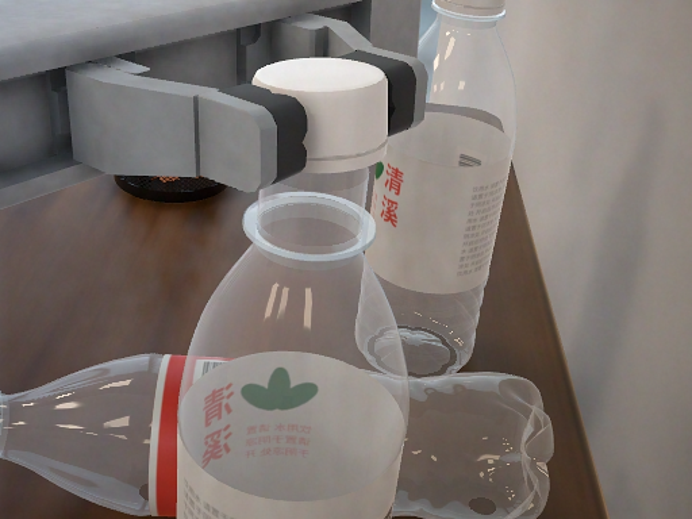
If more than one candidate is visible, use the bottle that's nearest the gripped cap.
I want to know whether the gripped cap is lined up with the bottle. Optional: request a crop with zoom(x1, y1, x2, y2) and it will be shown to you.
zoom(130, 30, 440, 340)
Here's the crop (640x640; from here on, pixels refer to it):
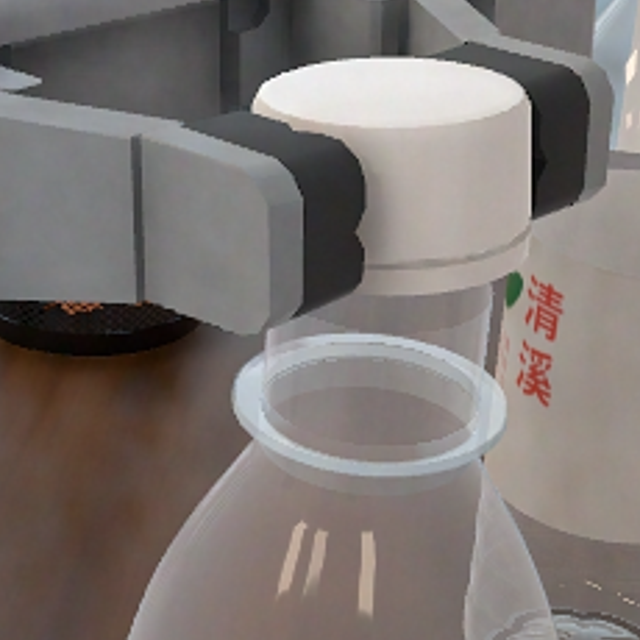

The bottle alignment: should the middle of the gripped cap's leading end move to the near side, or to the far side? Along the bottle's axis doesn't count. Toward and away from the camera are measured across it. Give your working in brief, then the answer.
Leading end at (392, 248), bottle at (371, 391)
Gap along the axis ≈ 20.5 mm
Pushed straight on, it lands at (377, 406)
Its miss has a component of 14.6 px to the near side
Scale that way ≈ 4.0 px/mm
Offset = 14.6 / 4.0 = 3.6 mm
Answer: Far side

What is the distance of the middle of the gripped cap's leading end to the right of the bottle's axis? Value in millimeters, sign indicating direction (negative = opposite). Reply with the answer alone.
1.0

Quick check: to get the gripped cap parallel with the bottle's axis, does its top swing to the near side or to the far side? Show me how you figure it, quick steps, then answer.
Leading end at (392, 248)
10 mm back along its center line: (392, 162)
If it were straight, that would be at (400, 165)
The difference has a component of 2.8 px to the far side
At about 3.37 px/mm, that's 2.8 / 3.37 = 0.8 mm
Its top leans asin(0.8 / 10) = 5° that way, so its leading end points to the near side
Answer: Near side

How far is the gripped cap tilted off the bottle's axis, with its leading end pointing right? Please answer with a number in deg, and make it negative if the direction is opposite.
5

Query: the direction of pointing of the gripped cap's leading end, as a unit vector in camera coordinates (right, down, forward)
[-0.01, 0.90, 0.43]

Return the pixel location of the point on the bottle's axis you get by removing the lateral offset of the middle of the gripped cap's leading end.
(385, 234)
